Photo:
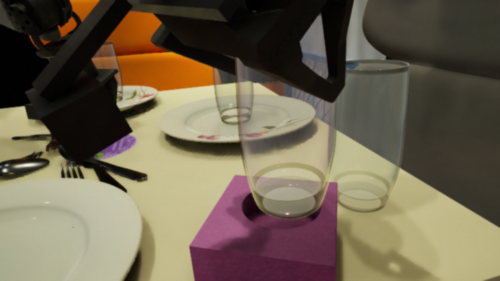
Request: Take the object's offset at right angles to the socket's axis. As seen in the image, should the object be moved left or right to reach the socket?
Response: Left

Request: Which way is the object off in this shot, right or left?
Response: It's off to the right.

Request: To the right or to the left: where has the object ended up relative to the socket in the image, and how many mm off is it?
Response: To the right, 5.9 mm
